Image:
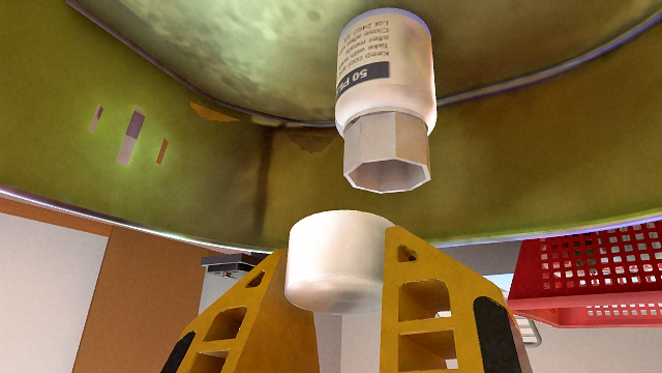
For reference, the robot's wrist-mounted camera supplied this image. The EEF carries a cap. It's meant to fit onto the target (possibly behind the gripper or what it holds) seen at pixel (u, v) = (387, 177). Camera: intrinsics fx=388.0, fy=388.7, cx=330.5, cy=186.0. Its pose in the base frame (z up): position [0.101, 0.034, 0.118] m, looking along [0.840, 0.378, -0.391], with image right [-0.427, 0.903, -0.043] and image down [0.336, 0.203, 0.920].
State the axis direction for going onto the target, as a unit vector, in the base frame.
[0.00, 0.00, -1.00]

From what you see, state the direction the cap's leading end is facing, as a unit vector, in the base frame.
[0.17, 0.06, -0.98]

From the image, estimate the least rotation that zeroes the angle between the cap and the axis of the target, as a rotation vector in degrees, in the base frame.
[-4, 10, 0]

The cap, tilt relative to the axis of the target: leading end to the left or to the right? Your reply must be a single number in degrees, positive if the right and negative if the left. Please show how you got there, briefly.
Leading end at (344, 237)
10 mm back along its center line: (344, 267)
If it were straight, that would be at (343, 268)
The difference has a component of 1.1 px to the right
At about 3.3 px/mm, that's 1.1 / 3.3 = 0.3 mm
Its tail end leans asin(0.3 / 10) = 2° that way, so its leading end points to the left
Final answer: -2

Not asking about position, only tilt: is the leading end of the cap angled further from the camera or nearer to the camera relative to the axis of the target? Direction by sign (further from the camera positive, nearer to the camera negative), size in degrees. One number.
10

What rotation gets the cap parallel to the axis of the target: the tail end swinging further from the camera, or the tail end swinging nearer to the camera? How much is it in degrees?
further, 10 degrees

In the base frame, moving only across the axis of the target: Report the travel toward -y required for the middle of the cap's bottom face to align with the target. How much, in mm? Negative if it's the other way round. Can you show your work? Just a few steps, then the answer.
Move to the right ≈ 13.6 mm, along [-0.50, 0.87, 0.00]
Move further from the camera ≈ 0.9 mm, along [0.87, 0.50, 0.00]
y: 13.6 × 0.87 + 0.9 × 0.5 = 12.3 mm
Final answer: -12.3

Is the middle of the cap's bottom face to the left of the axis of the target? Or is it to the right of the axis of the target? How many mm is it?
left, 13.6 mm
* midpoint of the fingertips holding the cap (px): (342, 243)
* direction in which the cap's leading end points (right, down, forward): [0.02, -0.83, 0.55]
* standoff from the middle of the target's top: 21.2 mm
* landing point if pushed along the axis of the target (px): (346, 175)
